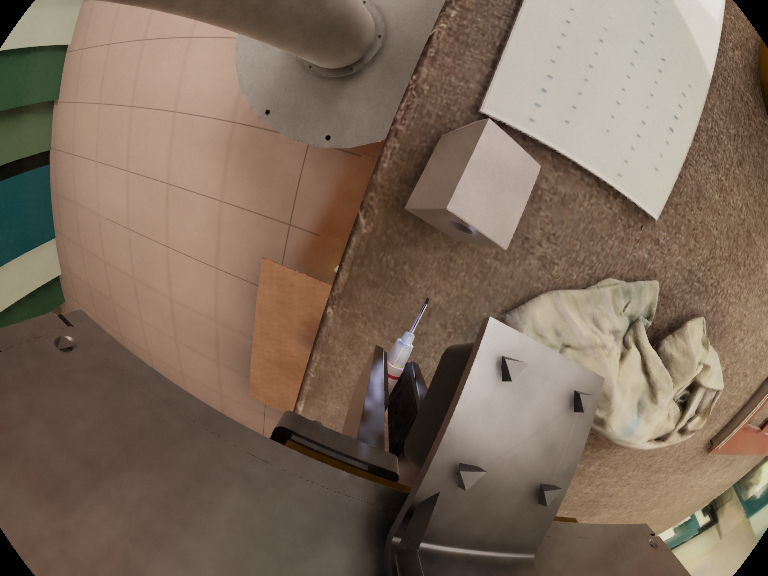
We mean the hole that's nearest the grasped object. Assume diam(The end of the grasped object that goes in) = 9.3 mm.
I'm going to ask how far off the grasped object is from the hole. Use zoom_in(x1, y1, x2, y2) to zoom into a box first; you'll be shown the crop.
zoom_in(300, 150, 520, 370)
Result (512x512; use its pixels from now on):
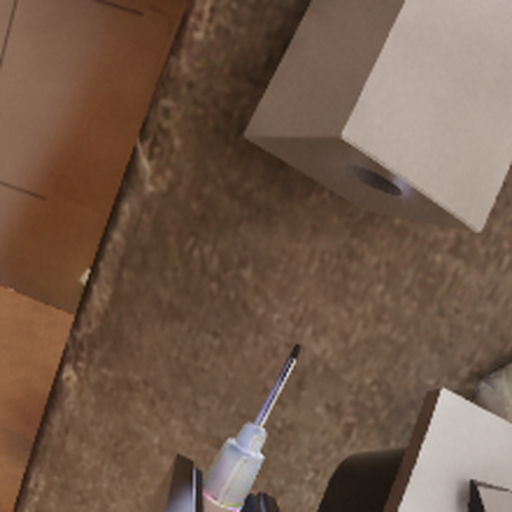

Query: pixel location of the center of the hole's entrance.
[372, 179]

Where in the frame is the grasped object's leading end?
[299, 343]

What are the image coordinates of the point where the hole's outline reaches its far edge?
[370, 186]

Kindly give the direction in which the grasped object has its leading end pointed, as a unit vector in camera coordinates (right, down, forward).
[0.45, -0.89, -0.06]

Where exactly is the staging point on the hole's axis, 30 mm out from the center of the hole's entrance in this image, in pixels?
[304, 321]

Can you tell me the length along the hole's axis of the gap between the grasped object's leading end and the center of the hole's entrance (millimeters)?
34.5

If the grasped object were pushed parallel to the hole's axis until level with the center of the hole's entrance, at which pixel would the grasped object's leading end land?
[374, 192]

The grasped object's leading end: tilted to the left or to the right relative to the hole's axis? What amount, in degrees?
0 degrees

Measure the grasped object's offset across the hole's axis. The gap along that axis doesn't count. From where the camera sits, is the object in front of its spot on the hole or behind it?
behind

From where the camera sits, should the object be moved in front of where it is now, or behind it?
in front

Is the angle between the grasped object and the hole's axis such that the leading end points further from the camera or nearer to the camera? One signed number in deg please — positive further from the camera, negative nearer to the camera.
0

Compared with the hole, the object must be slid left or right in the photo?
Left

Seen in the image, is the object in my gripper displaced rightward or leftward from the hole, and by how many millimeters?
Rightward, 1.3 mm
